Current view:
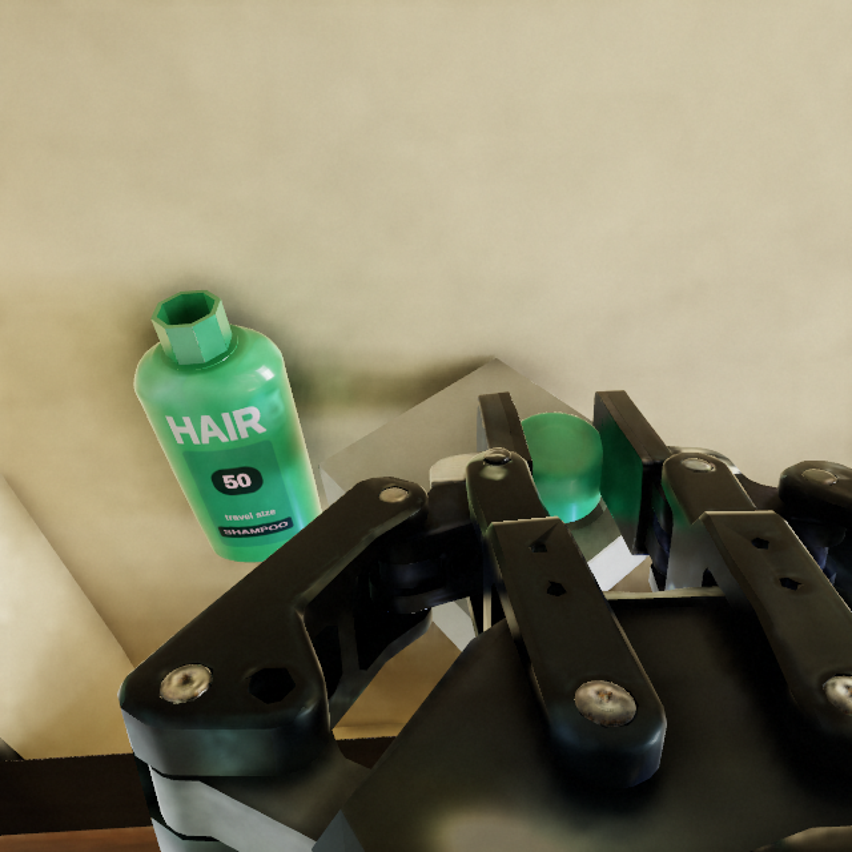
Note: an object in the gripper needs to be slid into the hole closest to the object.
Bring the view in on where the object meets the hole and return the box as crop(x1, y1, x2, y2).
crop(460, 420, 640, 600)
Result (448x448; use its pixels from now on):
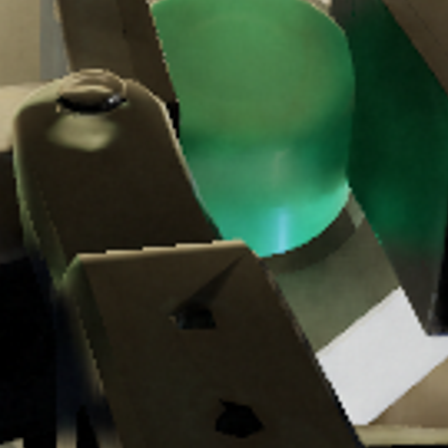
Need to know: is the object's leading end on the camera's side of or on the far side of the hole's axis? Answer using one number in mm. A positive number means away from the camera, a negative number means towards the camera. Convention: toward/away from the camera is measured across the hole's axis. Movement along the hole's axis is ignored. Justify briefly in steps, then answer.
Leading end at [227, 167], hole at [245, 182]
Gap along the axis ≈ 6.9 mm
Pushed straight in, it lands at [224, 213]
Its miss has a component of 32.9 px towards the camera
Scale that way ≈ 7.59 px/mm
Offset = 32.9 / 7.59 = 4.3 mm
So: -4.3
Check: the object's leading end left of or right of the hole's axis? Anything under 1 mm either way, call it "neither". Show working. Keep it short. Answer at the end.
Leading end at [227, 167], hole at [245, 182]
Gap along the axis ≈ 6.9 mm
Pushed straight in, it lands at [224, 213]
Its miss has a component of 19.1 px left
Scale that way ≈ 10.14 px/mm
Offset = 19.1 / 10.14 = 1.9 mm
So: Left
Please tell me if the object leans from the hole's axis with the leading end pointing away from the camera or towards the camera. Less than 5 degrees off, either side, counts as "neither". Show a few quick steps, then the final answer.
If it were straight, the object would be seen about 41° from end-on
It's seen about 42° from end-on
Its back end leans 42 - 41 = 1° away from the camera, so its leading end points towards the camera
So: neither
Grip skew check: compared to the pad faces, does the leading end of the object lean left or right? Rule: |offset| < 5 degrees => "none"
none
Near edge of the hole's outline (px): [238, 276]
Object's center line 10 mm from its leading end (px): [232, 96]
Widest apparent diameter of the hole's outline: 242 px
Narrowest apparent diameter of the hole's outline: 179 px
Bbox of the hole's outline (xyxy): [125, 95, 367, 277]
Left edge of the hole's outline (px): [125, 171]
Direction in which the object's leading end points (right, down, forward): [0.07, 0.73, 0.68]
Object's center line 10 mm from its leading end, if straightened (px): [232, 97]
